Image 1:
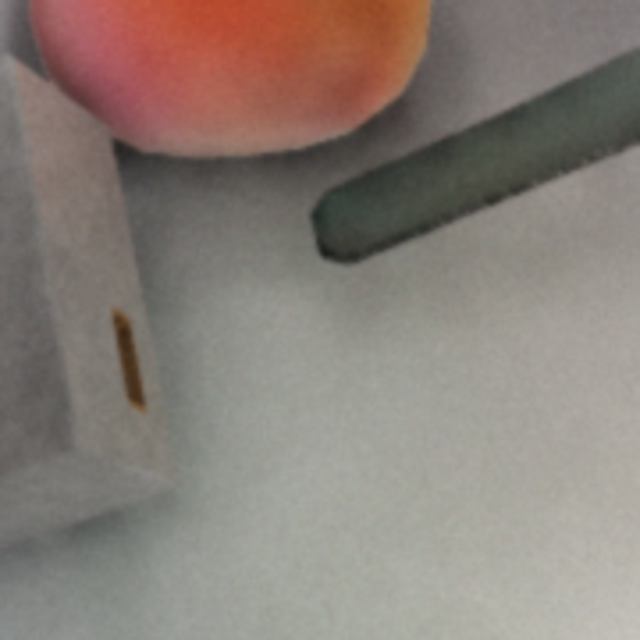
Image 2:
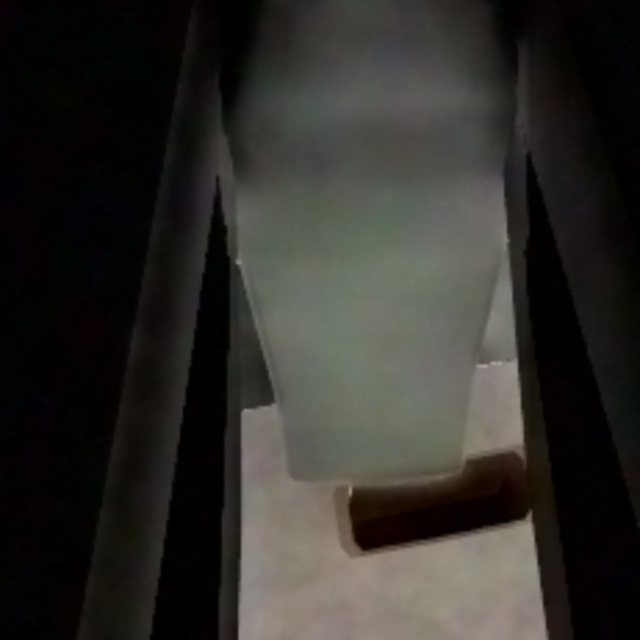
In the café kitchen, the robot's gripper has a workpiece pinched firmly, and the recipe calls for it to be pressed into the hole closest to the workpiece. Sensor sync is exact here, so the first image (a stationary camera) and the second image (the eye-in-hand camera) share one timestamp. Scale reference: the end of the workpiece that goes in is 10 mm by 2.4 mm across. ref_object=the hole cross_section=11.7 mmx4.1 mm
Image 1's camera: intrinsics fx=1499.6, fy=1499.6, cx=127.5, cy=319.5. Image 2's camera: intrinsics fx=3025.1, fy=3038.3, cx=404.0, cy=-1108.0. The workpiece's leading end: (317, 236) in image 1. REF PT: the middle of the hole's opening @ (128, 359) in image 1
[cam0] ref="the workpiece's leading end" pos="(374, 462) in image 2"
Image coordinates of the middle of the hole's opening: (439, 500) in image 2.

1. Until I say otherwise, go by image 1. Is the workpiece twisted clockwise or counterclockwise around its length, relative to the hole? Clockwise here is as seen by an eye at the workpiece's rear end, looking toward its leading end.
Clockwise
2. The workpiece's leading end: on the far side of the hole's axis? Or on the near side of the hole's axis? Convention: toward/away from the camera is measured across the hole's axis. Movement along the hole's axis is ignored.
Far side
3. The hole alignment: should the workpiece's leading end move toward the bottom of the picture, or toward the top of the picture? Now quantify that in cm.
Down, 0.51 cm
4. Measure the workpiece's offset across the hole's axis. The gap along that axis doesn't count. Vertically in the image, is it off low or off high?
High
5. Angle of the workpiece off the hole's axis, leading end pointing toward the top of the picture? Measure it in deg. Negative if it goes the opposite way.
-1
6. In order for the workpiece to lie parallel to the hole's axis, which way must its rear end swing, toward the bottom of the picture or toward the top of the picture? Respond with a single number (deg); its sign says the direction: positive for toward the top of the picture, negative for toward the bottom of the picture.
-1
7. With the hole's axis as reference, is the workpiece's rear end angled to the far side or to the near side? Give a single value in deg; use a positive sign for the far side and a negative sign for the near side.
1
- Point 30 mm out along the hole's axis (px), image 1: (349, 271)
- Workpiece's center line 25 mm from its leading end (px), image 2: (373, 382)
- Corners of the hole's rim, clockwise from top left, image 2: (345, 483), (521, 449), (533, 518), (355, 553)
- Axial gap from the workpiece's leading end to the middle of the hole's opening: 2.77 cm
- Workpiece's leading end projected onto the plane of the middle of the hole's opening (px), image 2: (363, 533)
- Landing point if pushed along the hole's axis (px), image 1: (117, 319)
